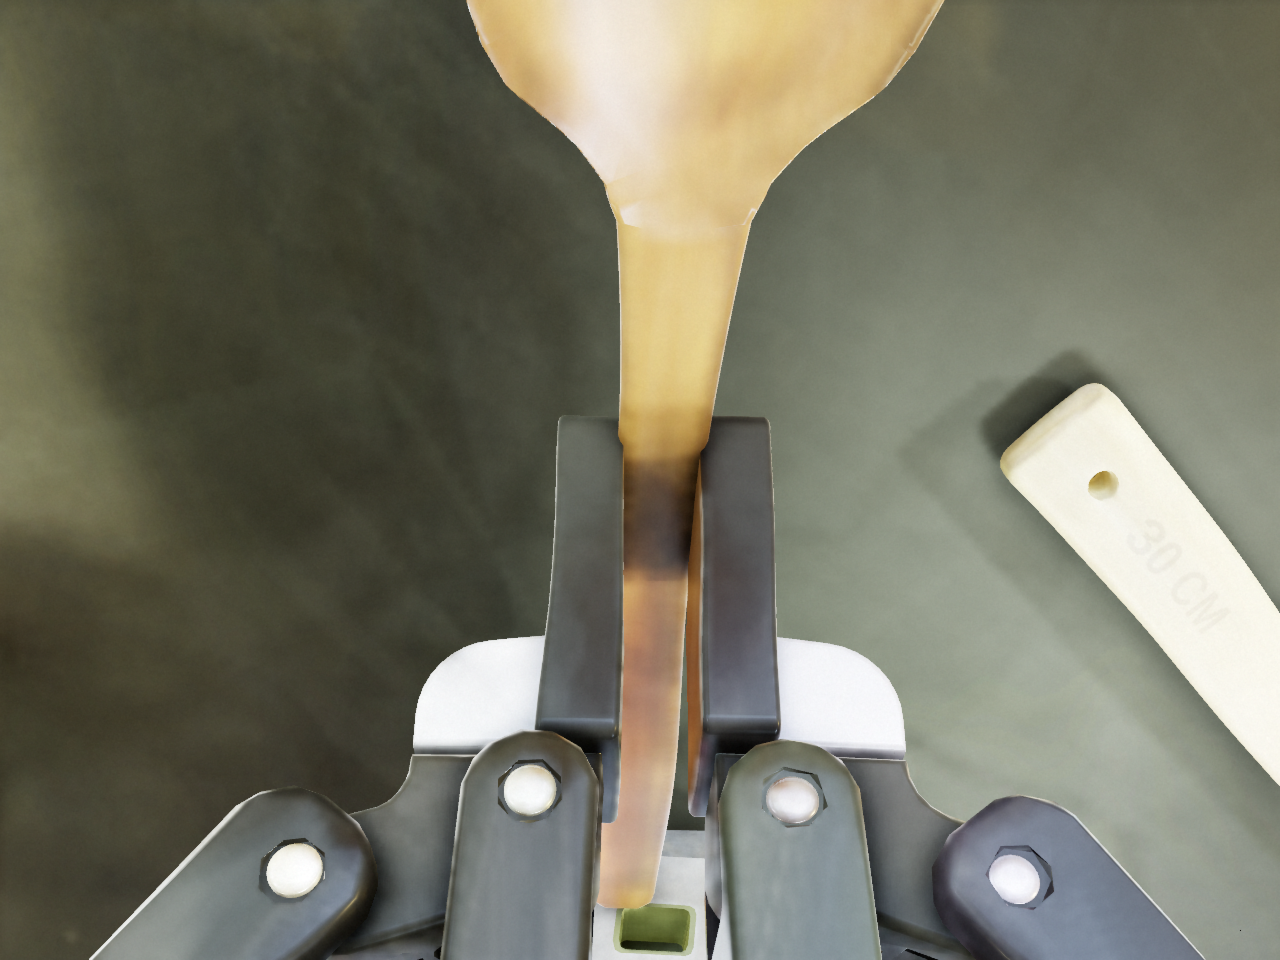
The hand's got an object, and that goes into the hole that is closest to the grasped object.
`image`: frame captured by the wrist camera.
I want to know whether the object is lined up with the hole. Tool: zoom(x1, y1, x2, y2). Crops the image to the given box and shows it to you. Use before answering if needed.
zoom(530, 750, 740, 960)
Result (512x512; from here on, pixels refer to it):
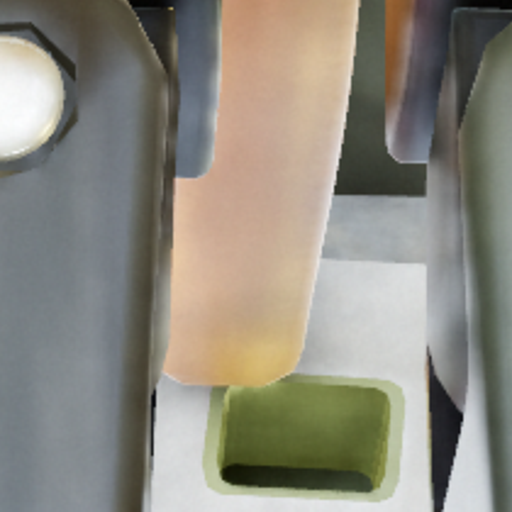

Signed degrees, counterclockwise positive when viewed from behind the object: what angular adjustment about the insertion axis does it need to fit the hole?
-2

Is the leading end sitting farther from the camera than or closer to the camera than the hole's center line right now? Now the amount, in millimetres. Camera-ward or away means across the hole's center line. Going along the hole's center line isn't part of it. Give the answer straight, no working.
5.2 mm farther

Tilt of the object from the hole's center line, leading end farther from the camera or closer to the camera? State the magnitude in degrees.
1° closer

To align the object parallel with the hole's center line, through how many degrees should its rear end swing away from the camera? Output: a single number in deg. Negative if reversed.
-1

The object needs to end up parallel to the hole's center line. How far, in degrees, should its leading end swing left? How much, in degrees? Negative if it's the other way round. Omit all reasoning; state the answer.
0

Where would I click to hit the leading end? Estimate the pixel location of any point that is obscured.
(226, 351)

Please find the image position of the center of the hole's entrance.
(304, 435)

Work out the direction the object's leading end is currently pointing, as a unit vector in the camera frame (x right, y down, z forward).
[-0.04, 0.63, 0.78]

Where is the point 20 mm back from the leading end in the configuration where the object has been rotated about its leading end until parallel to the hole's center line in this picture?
(236, 247)

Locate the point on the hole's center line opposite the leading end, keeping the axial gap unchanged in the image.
(305, 431)

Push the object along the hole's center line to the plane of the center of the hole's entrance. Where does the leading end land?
(226, 356)
